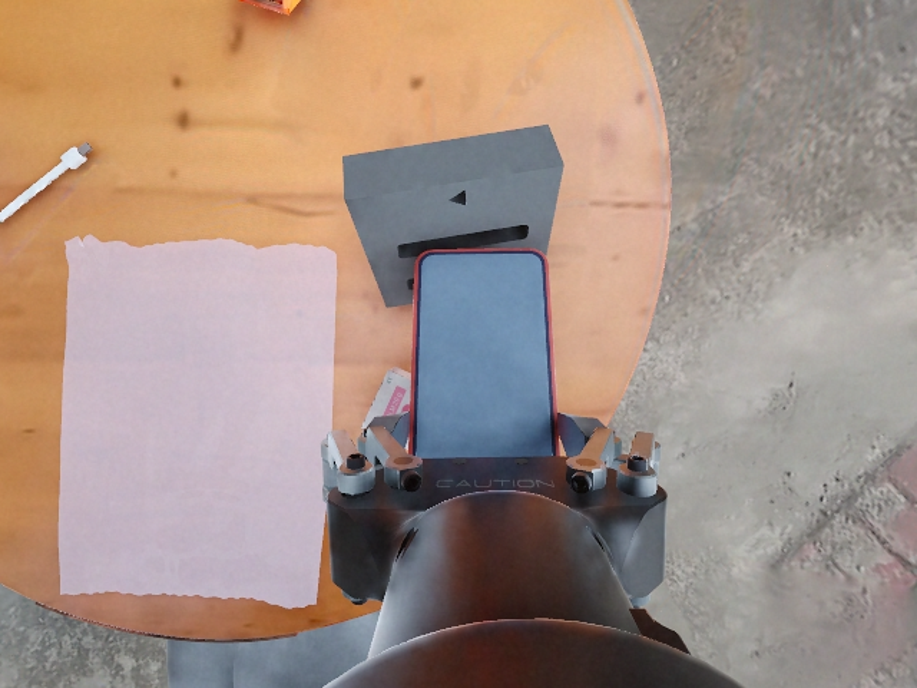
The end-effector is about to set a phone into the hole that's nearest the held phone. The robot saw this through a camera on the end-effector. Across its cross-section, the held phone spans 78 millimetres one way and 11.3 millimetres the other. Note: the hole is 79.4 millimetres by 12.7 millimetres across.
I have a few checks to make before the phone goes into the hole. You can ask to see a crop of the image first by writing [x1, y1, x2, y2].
[320, 160, 620, 460]
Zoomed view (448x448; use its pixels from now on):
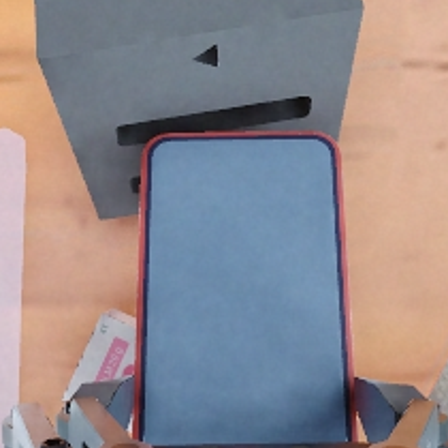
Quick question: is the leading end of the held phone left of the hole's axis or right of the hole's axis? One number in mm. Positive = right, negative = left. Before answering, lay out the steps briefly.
Leading end at [240, 136], hole at [213, 121]
Gap along the axis ≈ 7.5 mm
Pushed straight in, it lands at [237, 121]
Its miss has a component of 23.1 px right
Scale that way ≈ 2.49 px/mm
Offset = 23.1 / 2.49 = 9.3 mm
Answer: +9.3
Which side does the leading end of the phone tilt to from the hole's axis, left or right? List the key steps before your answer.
Leading end at [240, 136]
50 mm back along its center line: [242, 256]
If it were straight, that would be at [265, 243]
The difference has a component of 25.2 px left
At about 2.71 px/mm, that's 25.2 / 2.71 = 9.3 mm
Its rear end leans asin(9.3 / 50) = 11° that way, so its leading end points right
Answer: right
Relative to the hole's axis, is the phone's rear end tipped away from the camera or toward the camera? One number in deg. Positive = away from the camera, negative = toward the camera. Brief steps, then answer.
If it were straight, the phone would be seen about 51° from end-on
It's seen about 62° from end-on
Its rear end leans 62 - 51 = 11° away from the camera, so its leading end points toward the camera
Answer: +11
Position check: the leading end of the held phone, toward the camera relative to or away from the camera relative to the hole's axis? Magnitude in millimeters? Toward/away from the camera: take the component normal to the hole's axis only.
away, 3.5 mm
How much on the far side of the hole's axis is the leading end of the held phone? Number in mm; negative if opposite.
+3.5
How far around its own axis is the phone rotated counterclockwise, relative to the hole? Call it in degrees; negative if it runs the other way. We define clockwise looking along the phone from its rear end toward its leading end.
-1
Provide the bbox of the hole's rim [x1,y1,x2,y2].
[112, 94, 312, 147]
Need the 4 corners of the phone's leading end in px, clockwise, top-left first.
[156, 131], [326, 128], [322, 141], [158, 143]
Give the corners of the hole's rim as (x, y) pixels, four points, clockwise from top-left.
[112, 126], [312, 94], [309, 116], [118, 147]
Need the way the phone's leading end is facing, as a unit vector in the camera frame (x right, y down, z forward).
[0.00, -0.96, 0.27]
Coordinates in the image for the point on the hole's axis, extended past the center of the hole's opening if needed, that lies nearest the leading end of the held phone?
[216, 136]
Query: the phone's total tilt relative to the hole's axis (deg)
15°
